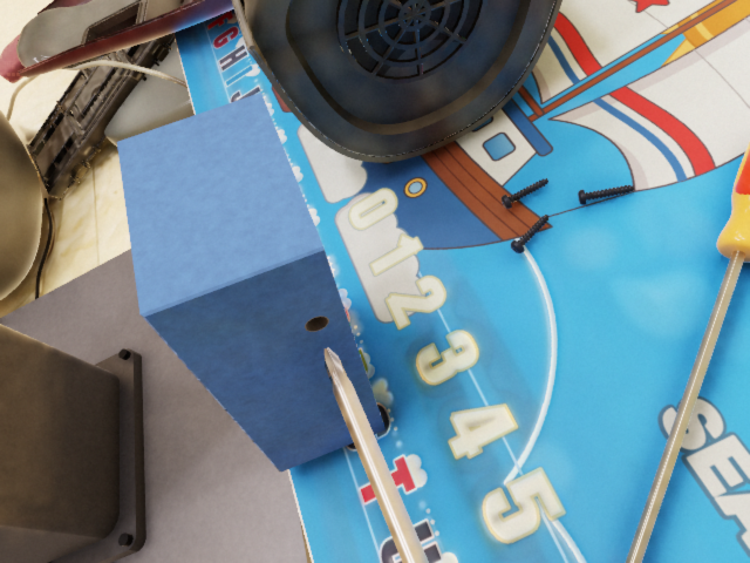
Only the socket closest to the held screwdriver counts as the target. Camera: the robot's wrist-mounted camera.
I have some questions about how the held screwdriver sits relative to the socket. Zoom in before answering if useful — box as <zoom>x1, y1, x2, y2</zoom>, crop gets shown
<zoom>250, 280, 450, 480</zoom>
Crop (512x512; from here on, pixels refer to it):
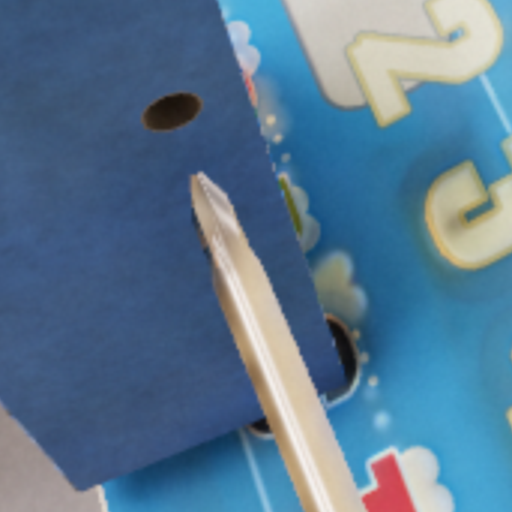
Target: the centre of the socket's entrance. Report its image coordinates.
[172, 112]
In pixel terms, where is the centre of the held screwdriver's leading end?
[195, 176]
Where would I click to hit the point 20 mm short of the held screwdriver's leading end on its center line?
[276, 369]
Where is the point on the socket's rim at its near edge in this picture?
[166, 96]
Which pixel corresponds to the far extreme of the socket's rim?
[177, 127]
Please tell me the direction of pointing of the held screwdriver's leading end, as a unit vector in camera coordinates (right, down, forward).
[-0.39, -0.78, 0.50]
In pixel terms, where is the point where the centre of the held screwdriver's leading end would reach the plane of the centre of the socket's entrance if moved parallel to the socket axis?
[181, 135]
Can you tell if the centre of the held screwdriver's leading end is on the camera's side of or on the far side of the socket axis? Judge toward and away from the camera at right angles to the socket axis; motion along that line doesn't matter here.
Far side
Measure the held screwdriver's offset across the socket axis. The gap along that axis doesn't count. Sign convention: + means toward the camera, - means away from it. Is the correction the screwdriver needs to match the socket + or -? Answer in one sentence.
The correction is +.
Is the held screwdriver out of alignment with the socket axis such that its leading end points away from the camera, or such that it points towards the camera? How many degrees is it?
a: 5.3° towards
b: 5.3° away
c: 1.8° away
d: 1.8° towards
a
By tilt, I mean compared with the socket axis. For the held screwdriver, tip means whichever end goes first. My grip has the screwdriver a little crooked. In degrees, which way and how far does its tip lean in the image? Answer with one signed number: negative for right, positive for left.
2.6°
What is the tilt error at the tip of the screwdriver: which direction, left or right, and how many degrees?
Left, 2.6°
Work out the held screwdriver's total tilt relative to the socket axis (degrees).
5.9
